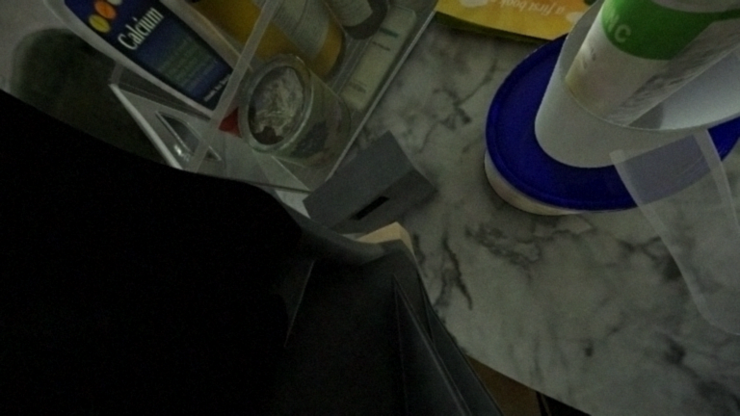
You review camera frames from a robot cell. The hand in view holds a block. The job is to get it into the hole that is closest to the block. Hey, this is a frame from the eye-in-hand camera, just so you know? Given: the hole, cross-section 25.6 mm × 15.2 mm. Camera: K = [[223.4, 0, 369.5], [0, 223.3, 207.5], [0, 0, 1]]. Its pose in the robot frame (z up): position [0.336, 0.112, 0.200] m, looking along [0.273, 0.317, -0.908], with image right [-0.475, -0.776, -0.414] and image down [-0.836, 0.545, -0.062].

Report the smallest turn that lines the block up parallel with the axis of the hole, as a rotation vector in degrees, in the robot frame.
[0, -26, 8]
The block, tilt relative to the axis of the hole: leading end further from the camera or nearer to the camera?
further
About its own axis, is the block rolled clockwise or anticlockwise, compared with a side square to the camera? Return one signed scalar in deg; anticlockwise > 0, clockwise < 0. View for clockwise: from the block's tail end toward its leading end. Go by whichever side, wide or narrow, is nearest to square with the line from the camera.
24
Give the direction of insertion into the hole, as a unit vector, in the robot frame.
[1.00, 0.00, 0.00]
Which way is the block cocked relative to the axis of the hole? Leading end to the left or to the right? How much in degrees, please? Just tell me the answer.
right, 16°
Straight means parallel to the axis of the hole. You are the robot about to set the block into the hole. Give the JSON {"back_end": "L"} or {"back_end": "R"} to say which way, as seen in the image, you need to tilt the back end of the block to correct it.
{"back_end": "R"}
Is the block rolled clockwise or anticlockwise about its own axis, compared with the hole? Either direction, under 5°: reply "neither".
neither
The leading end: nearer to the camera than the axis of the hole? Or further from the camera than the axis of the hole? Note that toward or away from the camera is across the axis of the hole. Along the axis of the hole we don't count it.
nearer
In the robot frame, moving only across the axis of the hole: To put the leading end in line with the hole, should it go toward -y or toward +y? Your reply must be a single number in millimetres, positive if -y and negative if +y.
-4
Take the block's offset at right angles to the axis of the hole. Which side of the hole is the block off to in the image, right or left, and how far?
Left, 2 mm
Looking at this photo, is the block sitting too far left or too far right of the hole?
It's sitting too far left.
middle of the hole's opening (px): (369, 208)
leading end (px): (381, 236)
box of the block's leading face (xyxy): [354, 221, 408, 249]
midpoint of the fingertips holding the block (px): (377, 257)
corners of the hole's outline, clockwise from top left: (347, 219), (381, 195), (390, 198), (359, 220)
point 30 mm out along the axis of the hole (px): (394, 252)
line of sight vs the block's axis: 61°
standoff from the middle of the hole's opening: 20 mm
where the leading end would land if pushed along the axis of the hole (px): (363, 203)
